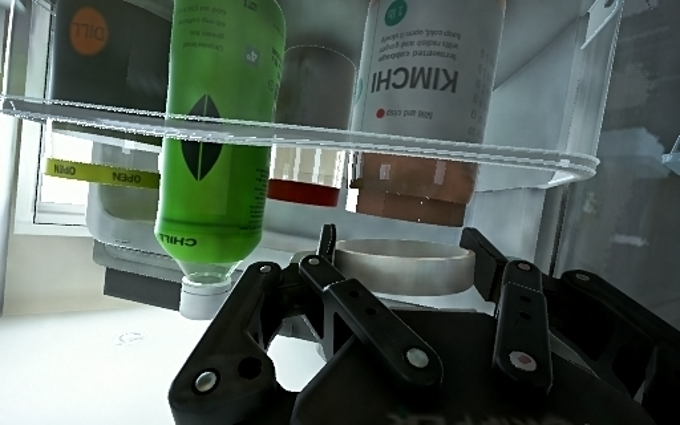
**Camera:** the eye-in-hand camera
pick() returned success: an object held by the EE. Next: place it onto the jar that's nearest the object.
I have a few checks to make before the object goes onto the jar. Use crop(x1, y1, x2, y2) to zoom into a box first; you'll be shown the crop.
crop(300, 80, 570, 350)
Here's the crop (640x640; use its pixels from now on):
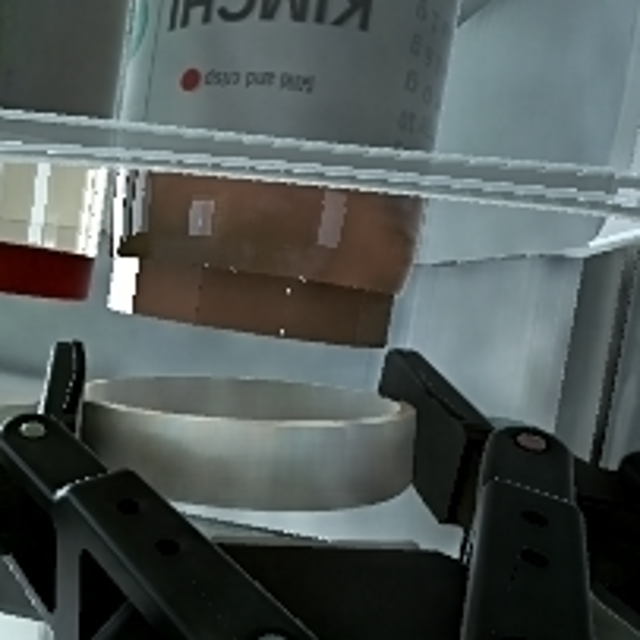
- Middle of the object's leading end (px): x=235, y=394
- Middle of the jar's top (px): x=241, y=325
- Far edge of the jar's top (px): x=242, y=321
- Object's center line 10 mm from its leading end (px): x=233, y=437
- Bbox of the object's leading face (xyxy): [72, 375, 415, 424]
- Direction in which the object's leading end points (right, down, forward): [0.03, -1.00, -0.02]
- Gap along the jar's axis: 14.9 mm
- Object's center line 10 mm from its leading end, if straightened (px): x=228, y=437
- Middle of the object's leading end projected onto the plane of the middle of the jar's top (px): x=245, y=329
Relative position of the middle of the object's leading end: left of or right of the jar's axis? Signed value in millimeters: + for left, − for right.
-1.0
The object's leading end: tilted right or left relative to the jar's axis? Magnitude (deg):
6.6 degrees left
